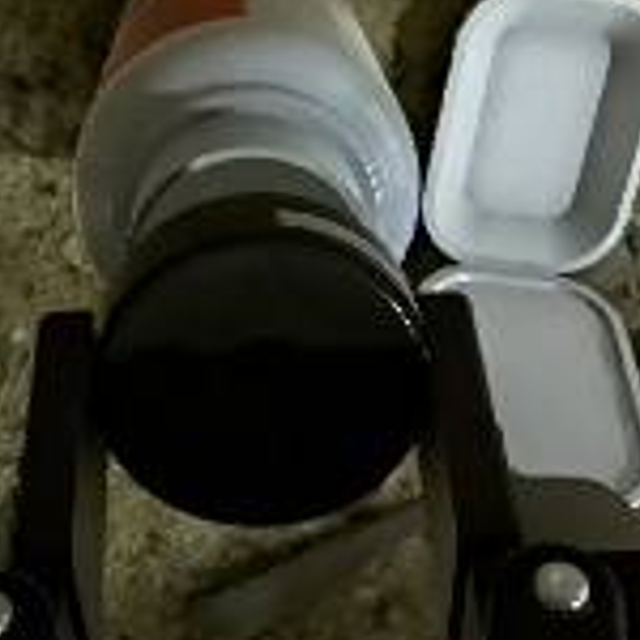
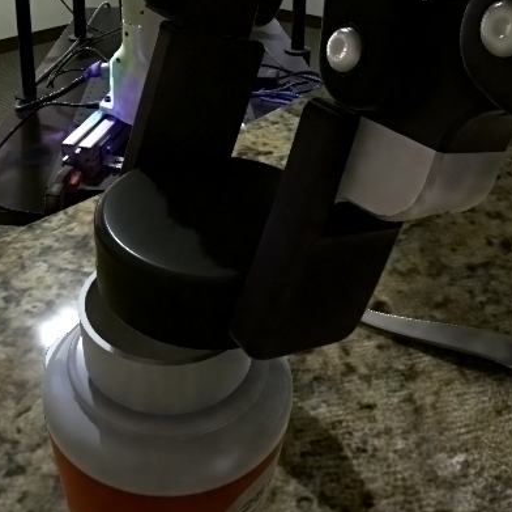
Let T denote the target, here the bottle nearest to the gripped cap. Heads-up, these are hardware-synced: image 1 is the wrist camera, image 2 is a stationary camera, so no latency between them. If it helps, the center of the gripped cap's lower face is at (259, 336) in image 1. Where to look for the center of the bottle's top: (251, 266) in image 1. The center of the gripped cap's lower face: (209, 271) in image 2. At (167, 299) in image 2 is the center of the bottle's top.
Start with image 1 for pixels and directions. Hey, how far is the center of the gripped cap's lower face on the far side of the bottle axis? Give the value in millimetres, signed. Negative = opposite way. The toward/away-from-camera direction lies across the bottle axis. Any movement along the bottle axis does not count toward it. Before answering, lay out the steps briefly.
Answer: Image 1: leading end at (259, 336), bottle at (251, 266)
Image 2: leading end at (209, 271), bottle at (167, 299)
Let g be the gap along the axis, d the offset away from image 1's camera, and s the offset to the right in image 1
s ≈ 0.4 mm
In image 1 it looks 8.9 mm out along the axis: 0.41 g + 0.91 d = 8.9
In image 2 it looks 4.9 mm out along the axis: 0.73 g + 0.3 d + 0.61 s = 4.9
Solving: g = 2.9 mm, d = 8.5 mm
Final answer: 8.5
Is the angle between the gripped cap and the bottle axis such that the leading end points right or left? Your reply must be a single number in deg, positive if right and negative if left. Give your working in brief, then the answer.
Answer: Leading end at (259, 336)
10 mm back along its center line: (261, 377)
If it were straight, that would be at (262, 375)
The difference has a component of 0.2 px left
At about 8.4 px/mm, that's 0.2 / 8.4 = 0.0 mm
Its tail end leans asin(0.0 / 10) = 0° that way
Final answer: 0
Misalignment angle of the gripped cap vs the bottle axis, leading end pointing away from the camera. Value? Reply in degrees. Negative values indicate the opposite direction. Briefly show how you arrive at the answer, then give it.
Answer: Leading end at (259, 336)
10 mm back along its center line: (261, 377)
If it were straight, that would be at (262, 375)
The difference has a component of 2.0 px away from the camera
At about 7.31 px/mm, that's 2.0 / 7.31 = 0.3 mm
Its tail end leans asin(0.3 / 10) = 2° that way, so its leading end points toward the camera
Final answer: -2
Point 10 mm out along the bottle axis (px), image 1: (253, 301)
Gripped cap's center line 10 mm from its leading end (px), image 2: (212, 227)
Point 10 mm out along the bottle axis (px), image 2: (167, 256)
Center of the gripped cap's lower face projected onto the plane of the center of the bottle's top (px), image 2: (208, 283)
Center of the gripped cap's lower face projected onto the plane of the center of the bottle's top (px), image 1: (258, 325)
